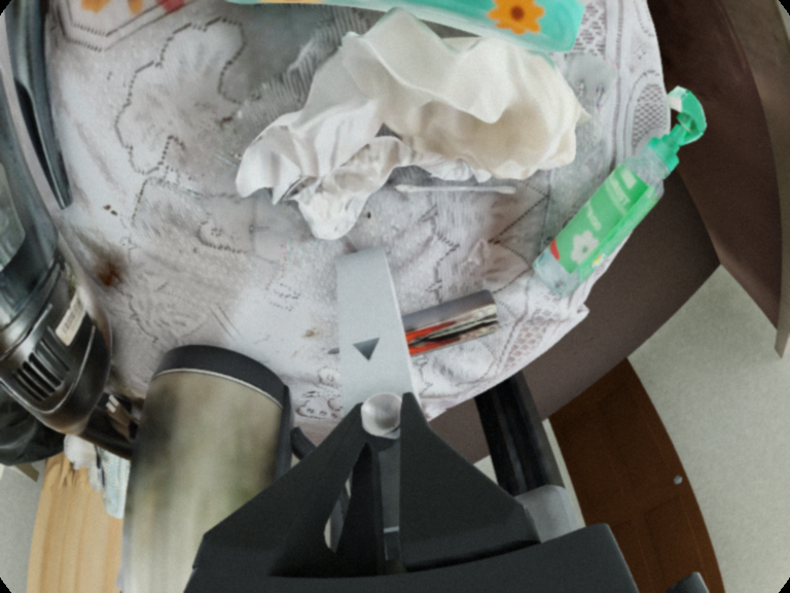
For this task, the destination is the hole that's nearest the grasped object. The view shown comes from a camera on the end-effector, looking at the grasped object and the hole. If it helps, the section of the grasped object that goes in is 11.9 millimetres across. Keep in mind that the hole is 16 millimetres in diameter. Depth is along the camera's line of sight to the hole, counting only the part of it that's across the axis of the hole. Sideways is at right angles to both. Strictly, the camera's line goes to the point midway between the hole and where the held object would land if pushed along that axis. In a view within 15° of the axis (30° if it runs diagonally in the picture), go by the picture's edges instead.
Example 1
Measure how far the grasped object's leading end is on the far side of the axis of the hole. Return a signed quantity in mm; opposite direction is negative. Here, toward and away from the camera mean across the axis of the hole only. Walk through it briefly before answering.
Leading end at [395, 431], hole at [378, 432]
Gap along the axis ≈ 0.6 mm
Pushed straight in, it lands at [395, 432]
Its miss has a component of 8.7 px to the near side
Scale that way ≈ 2.34 px/mm
Offset = 8.7 / 2.34 = 3.7 mm
So: -3.7

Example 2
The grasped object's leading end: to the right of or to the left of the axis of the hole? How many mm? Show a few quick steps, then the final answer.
Leading end at [395, 431], hole at [378, 432]
Gap along the axis ≈ 0.6 mm
Pushed straight in, it lands at [395, 432]
Its miss has a component of 14.9 px right
Scale that way ≈ 2.63 px/mm
Offset = 14.9 / 2.63 = 5.7 mm
So: right, 5.7 mm
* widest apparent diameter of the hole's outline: 42 px
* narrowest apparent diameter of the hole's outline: 37 px
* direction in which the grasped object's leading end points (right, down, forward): [0.21, 0.67, 0.71]
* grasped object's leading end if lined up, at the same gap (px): [377, 432]
